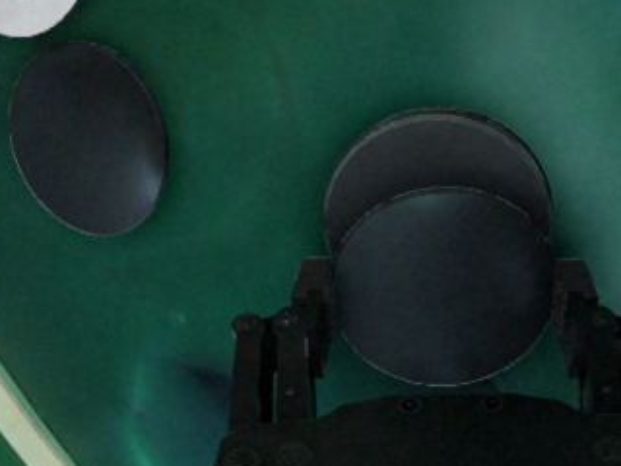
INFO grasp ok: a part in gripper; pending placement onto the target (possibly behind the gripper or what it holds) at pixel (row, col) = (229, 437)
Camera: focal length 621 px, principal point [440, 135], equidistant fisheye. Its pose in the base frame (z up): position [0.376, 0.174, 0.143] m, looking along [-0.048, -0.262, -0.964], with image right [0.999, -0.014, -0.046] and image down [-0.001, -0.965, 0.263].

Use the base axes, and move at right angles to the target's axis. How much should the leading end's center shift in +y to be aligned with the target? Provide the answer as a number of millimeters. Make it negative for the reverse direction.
16.9

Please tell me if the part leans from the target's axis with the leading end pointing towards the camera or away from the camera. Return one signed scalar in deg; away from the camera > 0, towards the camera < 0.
-0.9
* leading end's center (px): [444, 291]

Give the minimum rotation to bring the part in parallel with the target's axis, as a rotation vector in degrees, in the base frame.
[-1, -5, 0]

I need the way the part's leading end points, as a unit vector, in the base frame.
[-0.09, 0.03, -1.00]

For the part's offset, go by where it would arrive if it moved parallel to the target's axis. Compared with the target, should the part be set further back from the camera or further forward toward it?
Further forward

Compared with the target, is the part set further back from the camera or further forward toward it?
Further back

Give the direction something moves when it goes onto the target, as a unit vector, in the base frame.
[0.00, 0.00, -1.00]
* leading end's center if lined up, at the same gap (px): [436, 236]
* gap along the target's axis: 4.5 mm
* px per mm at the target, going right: 3.7
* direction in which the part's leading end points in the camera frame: [-0.04, -0.29, 0.96]
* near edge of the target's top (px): [448, 116]

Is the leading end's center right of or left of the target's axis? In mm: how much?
right, 3.7 mm

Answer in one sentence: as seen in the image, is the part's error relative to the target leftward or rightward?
Its error is rightward.

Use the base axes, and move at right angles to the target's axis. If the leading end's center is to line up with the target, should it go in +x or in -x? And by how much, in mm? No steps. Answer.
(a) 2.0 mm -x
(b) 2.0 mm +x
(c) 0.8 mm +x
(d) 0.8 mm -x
a
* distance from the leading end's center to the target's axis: 17.0 mm
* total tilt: 5.2 degrees
